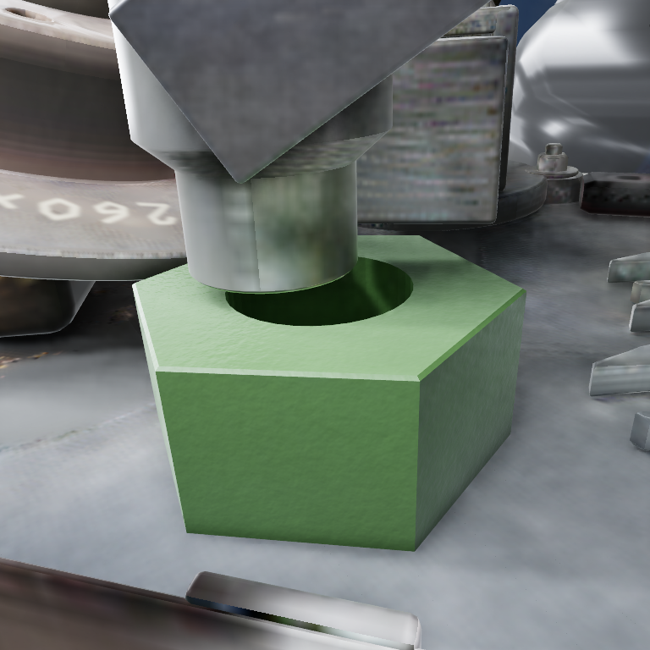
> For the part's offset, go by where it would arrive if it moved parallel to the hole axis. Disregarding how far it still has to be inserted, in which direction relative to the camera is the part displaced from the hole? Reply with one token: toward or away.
away

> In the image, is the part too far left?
Yes

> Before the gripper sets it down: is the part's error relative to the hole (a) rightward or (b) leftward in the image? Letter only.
b
